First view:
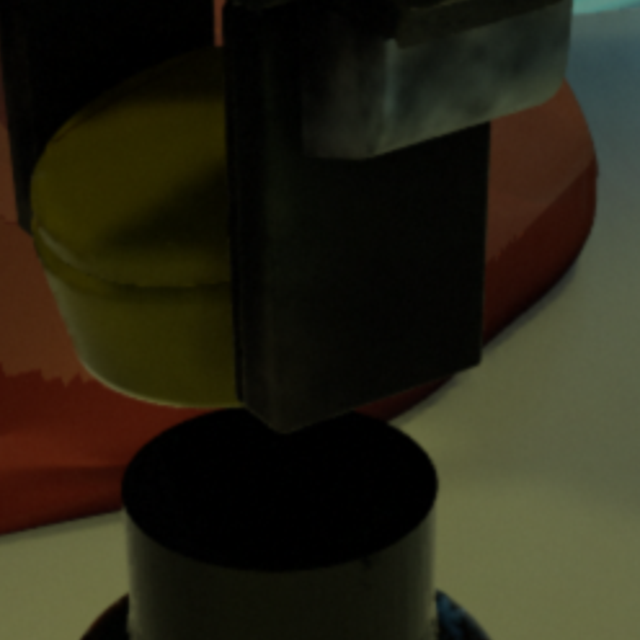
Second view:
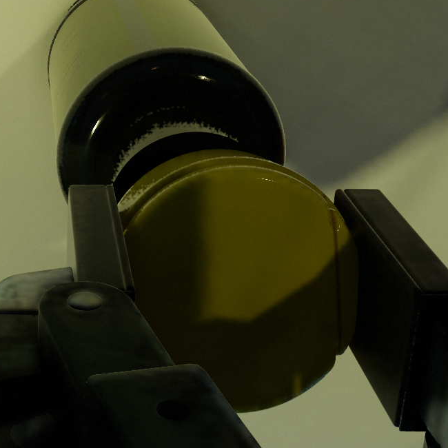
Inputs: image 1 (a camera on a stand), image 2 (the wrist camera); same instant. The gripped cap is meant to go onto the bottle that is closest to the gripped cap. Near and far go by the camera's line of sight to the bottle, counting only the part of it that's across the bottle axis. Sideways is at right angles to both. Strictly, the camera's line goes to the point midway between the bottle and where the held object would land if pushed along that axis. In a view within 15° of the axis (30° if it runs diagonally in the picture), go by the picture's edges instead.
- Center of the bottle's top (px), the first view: [276, 482]
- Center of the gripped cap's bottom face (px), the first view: [266, 281]
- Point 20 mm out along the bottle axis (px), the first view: [272, 311]
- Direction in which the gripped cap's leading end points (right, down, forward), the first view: [0.30, 0.76, 0.58]
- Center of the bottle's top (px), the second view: [191, 211]
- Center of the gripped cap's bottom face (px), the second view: [216, 265]
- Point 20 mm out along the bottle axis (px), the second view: [210, 258]
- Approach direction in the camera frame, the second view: [0.00, -0.32, 0.95]
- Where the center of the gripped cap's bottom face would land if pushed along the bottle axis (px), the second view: [193, 209]
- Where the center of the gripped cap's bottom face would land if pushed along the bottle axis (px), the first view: [271, 481]
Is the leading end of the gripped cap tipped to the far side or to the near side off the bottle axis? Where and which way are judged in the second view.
Far side
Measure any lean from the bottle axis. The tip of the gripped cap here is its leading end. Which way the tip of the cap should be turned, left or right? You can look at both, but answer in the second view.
It should be turned to the right.
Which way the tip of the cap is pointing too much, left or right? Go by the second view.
It points too much to the left.
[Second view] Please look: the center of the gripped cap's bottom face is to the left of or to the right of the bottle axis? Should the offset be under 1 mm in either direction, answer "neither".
neither
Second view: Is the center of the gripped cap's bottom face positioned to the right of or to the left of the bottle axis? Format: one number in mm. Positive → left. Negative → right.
-0.5
